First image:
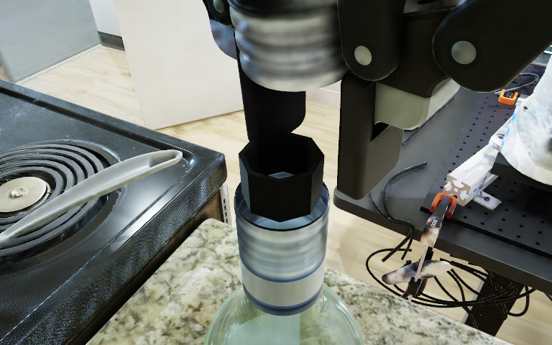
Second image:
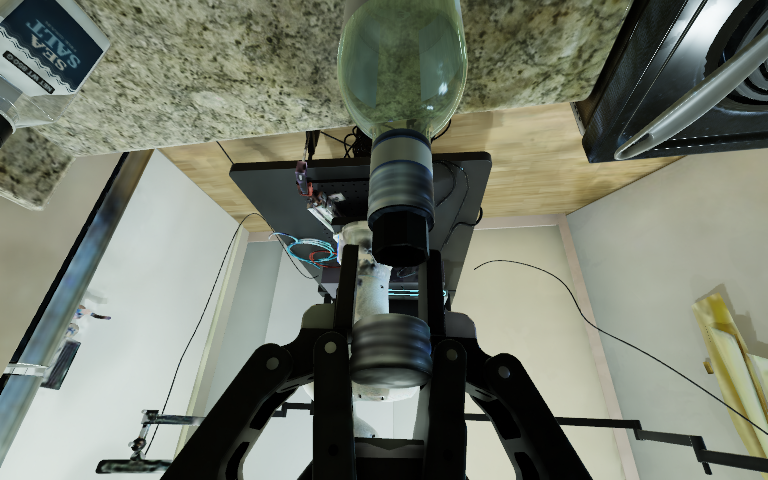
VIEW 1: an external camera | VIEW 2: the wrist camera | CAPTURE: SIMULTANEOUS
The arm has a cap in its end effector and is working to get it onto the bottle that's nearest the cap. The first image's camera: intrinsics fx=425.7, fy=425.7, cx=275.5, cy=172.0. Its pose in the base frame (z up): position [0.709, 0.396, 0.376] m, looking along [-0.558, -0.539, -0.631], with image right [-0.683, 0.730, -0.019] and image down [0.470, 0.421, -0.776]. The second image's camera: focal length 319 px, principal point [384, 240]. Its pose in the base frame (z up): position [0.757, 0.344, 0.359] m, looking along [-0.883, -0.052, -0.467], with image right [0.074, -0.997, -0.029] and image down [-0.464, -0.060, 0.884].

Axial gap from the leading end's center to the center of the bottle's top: 28.7 mm
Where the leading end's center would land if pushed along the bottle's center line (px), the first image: [299, 152]
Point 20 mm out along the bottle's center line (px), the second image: [400, 303]

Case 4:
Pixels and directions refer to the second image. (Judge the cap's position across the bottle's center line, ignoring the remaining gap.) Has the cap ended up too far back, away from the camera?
Yes

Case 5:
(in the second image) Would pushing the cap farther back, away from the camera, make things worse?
Yes

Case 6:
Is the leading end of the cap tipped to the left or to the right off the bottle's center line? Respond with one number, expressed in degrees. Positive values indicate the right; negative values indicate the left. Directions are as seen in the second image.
-1
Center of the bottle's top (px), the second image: [400, 256]
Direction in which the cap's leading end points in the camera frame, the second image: [0.02, -0.80, 0.61]
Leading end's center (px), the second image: [390, 329]
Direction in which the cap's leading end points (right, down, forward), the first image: [0.13, 0.69, 0.72]
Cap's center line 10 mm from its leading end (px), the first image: [298, 17]
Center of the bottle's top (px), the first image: [281, 154]
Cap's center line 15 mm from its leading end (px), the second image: [390, 369]
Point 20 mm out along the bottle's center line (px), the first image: [280, 91]
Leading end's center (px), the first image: [301, 56]
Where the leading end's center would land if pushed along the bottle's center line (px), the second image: [392, 260]

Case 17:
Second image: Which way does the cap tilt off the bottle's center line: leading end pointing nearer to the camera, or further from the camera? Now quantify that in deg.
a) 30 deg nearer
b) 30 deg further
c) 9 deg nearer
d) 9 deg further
d

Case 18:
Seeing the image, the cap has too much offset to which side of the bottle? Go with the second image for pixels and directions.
The left

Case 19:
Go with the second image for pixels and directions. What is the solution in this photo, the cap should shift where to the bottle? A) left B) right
B

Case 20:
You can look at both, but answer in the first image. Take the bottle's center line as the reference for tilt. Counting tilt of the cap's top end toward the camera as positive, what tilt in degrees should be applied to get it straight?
-7°

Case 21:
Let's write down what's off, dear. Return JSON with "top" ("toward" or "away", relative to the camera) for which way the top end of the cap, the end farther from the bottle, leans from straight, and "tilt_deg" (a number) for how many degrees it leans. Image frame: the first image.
{"top": "toward", "tilt_deg": 7}

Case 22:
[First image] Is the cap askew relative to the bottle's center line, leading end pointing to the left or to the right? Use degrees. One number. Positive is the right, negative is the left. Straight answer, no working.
+6

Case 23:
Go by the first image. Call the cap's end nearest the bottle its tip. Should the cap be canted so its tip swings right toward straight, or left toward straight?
Left
